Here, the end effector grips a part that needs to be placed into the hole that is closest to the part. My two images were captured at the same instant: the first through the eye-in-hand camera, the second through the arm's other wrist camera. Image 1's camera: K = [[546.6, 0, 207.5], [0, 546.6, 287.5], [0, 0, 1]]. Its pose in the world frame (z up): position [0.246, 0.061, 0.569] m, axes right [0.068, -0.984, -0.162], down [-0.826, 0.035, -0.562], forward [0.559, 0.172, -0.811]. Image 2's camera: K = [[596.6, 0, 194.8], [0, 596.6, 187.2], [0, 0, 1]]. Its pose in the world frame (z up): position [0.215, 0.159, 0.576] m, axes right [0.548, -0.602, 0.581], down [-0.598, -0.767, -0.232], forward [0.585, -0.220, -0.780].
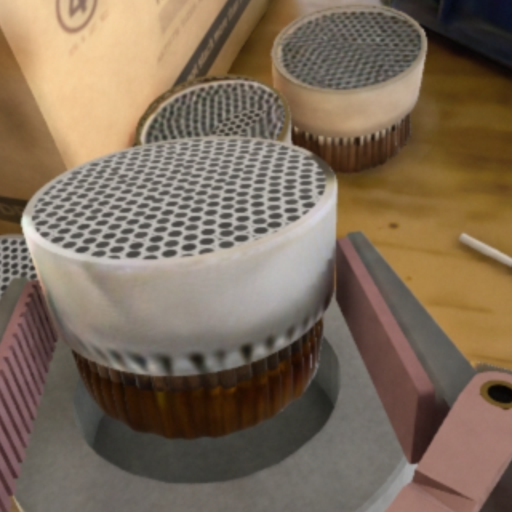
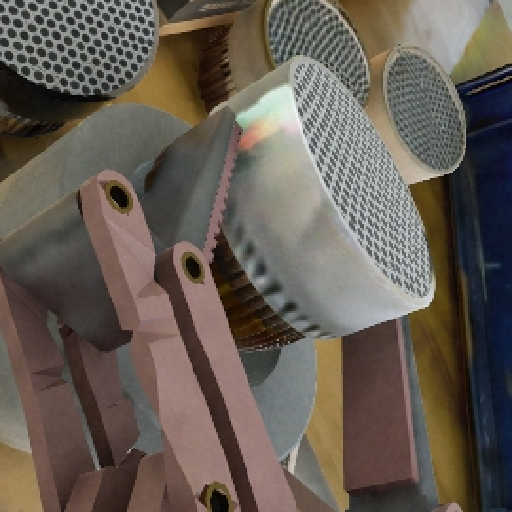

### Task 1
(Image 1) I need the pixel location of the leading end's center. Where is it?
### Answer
[201, 350]
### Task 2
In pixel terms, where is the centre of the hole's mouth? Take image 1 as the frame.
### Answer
[205, 373]
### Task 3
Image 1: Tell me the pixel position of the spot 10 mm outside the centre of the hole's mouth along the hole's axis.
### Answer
[201, 348]
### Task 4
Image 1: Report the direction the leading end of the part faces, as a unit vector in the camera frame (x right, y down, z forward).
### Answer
[0.11, 0.83, 0.54]
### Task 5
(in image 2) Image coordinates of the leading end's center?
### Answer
[218, 245]
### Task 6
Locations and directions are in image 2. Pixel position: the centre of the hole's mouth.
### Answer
[211, 265]
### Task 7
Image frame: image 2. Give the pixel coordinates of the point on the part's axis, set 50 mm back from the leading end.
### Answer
[347, 182]
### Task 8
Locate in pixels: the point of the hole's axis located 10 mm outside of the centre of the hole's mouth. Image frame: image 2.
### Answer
[234, 254]
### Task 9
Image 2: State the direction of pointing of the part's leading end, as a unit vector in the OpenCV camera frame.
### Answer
[-0.76, 0.43, 0.50]
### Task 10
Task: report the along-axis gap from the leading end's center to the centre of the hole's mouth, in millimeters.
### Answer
2.5 mm
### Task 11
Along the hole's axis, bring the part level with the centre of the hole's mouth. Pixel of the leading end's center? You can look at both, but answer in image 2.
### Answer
[213, 247]
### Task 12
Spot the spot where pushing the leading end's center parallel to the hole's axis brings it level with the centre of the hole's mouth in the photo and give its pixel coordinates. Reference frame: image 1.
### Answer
[202, 356]
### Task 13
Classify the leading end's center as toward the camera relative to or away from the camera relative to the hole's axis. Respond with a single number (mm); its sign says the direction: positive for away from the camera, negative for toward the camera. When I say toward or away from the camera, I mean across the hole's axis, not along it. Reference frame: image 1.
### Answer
8.3
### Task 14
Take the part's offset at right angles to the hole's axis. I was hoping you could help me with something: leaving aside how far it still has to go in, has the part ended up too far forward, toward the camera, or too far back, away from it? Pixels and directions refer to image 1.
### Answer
back
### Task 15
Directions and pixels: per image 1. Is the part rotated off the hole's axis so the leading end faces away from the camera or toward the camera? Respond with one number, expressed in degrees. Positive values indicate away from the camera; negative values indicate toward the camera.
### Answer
1
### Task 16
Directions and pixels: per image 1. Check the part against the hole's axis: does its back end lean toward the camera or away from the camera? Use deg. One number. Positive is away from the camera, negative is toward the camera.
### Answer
-1
